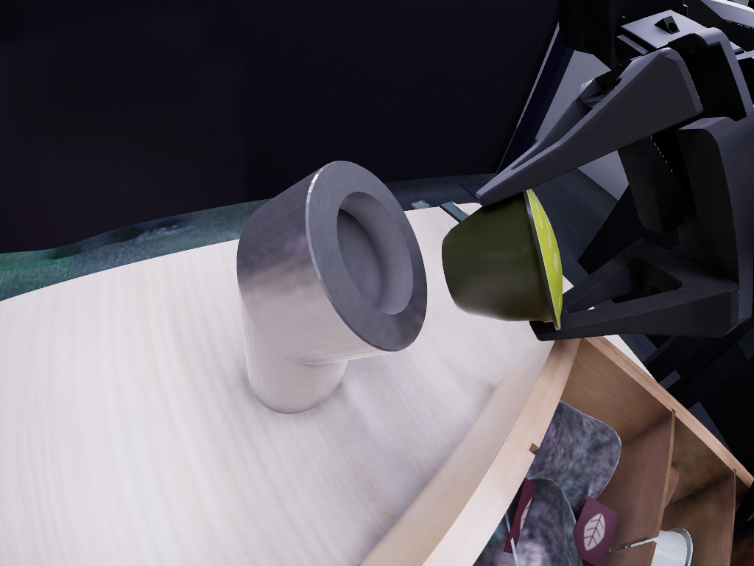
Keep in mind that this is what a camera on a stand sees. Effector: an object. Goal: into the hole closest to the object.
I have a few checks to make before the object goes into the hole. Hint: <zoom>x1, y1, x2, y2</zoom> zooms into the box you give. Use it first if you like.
<zoom>260, 130, 650, 520</zoom>
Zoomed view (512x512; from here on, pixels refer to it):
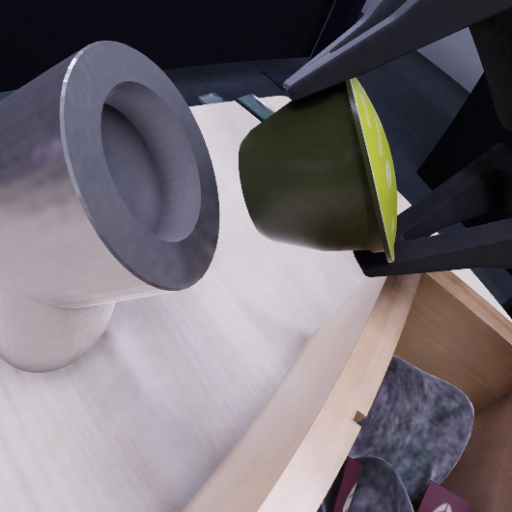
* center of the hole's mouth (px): (157, 159)
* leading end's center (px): (255, 188)
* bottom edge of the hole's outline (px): (184, 239)
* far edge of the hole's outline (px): (192, 151)
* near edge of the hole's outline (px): (108, 169)
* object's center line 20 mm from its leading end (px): (322, 172)
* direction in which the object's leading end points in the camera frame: [-0.83, 0.20, 0.51]
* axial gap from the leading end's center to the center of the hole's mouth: 18 mm
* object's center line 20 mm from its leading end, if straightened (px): (321, 168)
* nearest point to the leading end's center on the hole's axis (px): (215, 137)
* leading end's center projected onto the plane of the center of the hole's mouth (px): (202, 204)
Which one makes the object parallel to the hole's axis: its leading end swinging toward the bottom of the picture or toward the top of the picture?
down
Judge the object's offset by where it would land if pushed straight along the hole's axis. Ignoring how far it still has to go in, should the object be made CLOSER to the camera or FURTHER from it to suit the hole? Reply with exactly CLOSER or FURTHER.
CLOSER
